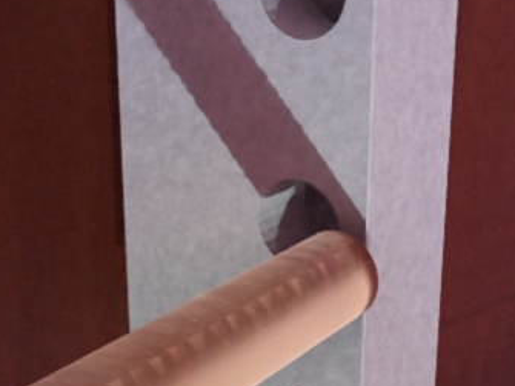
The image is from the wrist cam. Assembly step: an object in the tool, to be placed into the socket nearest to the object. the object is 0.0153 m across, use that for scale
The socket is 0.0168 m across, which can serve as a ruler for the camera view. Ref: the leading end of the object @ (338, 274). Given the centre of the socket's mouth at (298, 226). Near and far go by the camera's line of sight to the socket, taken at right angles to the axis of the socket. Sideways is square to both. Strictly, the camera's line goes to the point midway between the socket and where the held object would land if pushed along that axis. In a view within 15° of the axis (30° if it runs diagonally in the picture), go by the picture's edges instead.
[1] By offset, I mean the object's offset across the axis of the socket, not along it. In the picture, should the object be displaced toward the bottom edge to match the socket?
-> No
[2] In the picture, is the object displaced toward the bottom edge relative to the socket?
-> Yes
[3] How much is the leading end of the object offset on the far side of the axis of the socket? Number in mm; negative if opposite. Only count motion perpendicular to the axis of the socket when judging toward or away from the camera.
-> -6.4
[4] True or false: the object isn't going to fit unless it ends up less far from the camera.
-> False
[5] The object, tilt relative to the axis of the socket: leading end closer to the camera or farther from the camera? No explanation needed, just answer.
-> farther
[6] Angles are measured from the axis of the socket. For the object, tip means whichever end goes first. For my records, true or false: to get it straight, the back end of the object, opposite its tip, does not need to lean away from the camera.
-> False
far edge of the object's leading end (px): (305, 290)
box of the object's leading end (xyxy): [299, 230, 378, 317]
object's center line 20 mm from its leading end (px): (273, 313)
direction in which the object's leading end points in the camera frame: [0.50, -0.30, 0.81]
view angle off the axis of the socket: 38 degrees
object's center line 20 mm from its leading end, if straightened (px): (269, 313)
